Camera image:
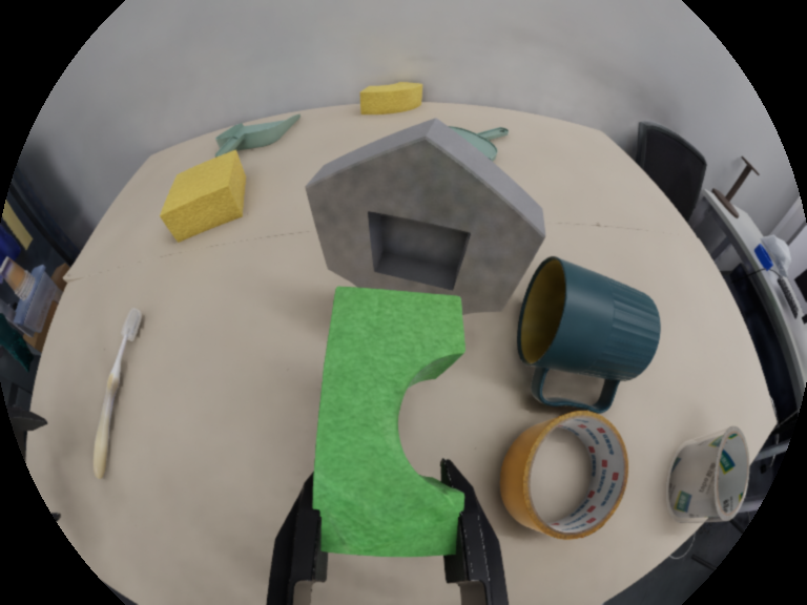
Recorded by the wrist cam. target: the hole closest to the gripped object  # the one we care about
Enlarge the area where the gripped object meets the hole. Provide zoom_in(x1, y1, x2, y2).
zoom_in(130, 105, 630, 605)
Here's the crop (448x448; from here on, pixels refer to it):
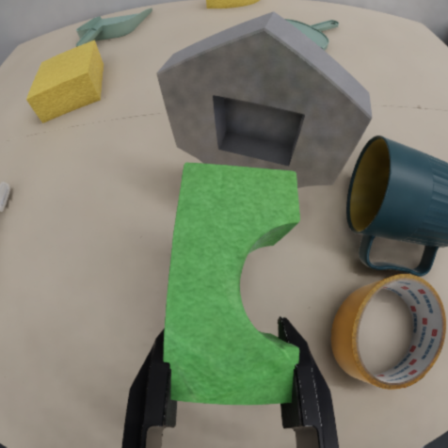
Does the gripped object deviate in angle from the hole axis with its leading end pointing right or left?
Left
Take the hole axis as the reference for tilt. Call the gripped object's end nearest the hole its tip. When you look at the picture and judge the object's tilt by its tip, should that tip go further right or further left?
The tip should go further right.
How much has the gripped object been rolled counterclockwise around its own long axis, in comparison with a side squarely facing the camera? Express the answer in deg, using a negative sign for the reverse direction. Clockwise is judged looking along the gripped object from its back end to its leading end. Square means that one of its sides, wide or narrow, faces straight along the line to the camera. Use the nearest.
-3
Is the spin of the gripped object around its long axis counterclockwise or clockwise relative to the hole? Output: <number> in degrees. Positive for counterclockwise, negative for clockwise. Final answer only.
-5
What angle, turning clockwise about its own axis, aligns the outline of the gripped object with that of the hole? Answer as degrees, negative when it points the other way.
-5
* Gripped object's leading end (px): (236, 188)
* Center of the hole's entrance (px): (255, 133)
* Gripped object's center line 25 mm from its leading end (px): (234, 235)
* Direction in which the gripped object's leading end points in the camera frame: [0.04, -0.88, 0.46]
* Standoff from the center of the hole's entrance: 39.4 mm
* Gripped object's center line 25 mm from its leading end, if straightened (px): (222, 232)
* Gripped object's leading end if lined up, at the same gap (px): (237, 188)
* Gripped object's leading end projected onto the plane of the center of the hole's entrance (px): (254, 134)
